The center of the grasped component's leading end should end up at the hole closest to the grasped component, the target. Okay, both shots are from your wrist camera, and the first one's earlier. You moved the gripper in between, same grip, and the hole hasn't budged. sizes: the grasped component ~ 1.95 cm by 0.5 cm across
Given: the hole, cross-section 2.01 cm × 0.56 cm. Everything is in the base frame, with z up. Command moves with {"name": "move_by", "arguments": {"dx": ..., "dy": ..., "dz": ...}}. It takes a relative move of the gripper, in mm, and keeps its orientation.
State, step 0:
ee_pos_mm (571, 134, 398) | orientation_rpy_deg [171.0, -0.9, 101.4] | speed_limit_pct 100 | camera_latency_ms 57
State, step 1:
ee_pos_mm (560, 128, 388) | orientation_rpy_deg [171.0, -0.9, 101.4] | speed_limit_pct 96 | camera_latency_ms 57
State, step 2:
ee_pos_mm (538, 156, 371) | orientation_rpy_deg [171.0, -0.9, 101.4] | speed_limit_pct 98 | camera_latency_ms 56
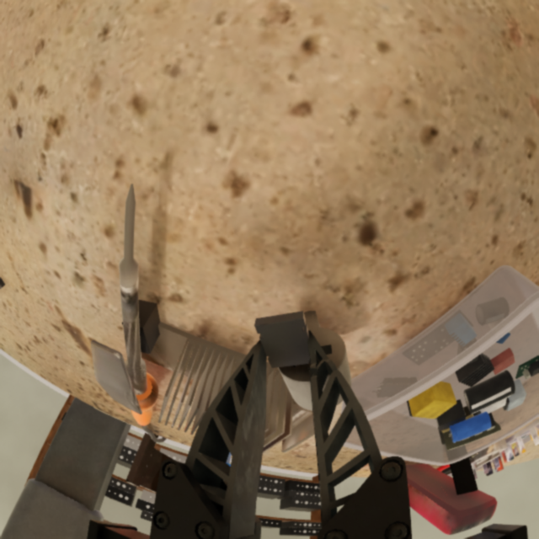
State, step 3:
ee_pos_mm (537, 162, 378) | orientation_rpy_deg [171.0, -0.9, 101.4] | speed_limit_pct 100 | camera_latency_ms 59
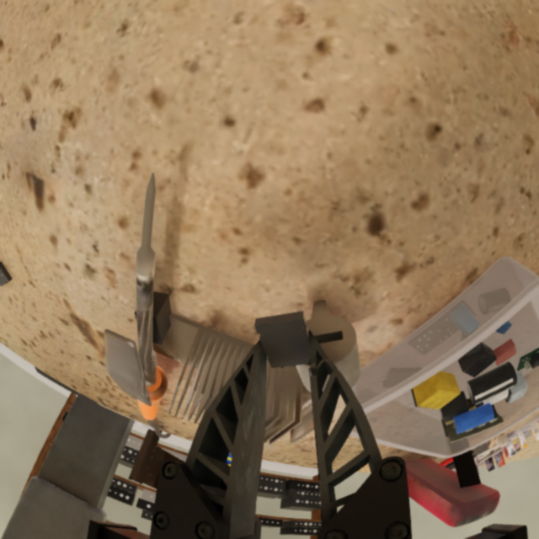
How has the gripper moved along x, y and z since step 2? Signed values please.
(-1, 6, 7)
